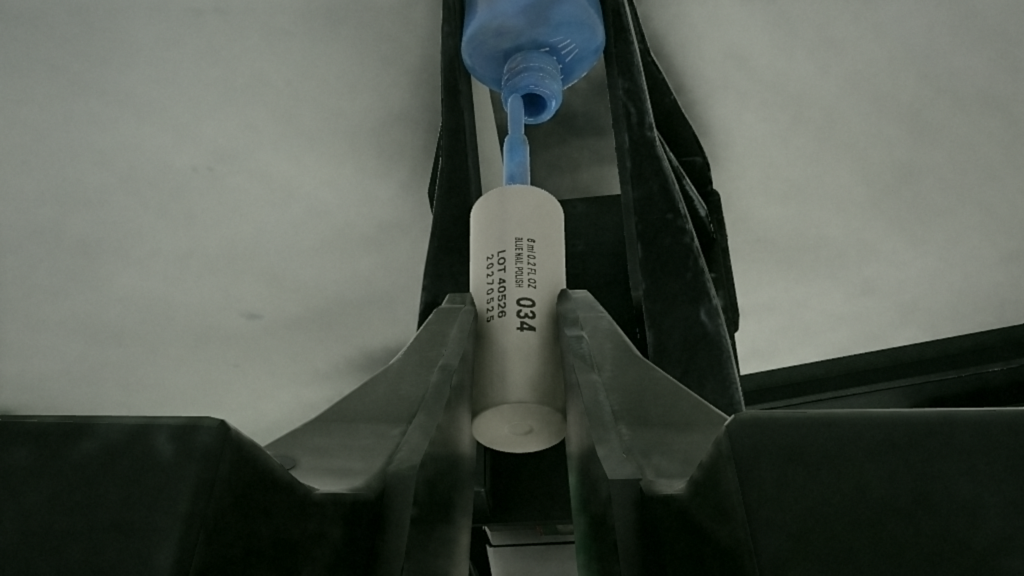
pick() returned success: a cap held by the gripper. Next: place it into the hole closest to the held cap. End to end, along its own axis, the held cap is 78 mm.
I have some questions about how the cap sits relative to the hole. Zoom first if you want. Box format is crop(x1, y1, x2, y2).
crop(460, 50, 610, 200)
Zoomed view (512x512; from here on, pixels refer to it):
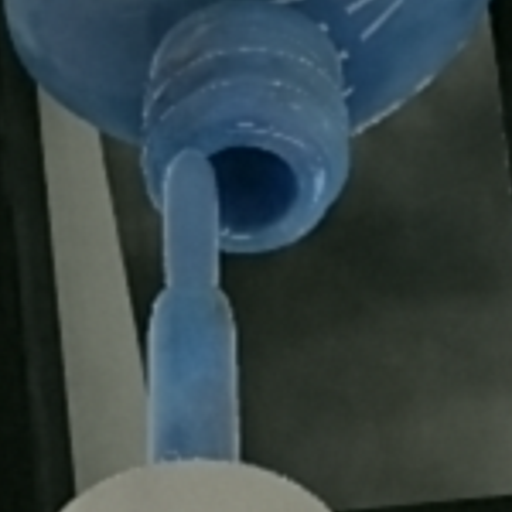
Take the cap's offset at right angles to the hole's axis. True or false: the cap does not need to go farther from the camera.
False
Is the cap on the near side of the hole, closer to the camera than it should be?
Yes
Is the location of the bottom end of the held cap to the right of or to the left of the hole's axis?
Left
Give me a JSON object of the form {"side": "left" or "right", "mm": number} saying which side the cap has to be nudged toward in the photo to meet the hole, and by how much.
{"side": "right", "mm": 3.3}
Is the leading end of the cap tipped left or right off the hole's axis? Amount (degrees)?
Left, 1°
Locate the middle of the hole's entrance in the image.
[244, 188]
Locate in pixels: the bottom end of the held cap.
[190, 157]
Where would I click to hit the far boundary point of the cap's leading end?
[190, 176]
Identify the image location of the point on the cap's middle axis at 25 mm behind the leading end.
[193, 449]
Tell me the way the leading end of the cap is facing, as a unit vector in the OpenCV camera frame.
[0.00, -0.77, 0.63]
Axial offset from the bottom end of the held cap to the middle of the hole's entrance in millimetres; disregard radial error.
1.1 mm
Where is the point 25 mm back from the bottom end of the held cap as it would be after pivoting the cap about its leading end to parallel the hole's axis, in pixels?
[184, 460]
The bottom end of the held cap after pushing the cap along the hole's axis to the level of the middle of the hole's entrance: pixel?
[190, 145]
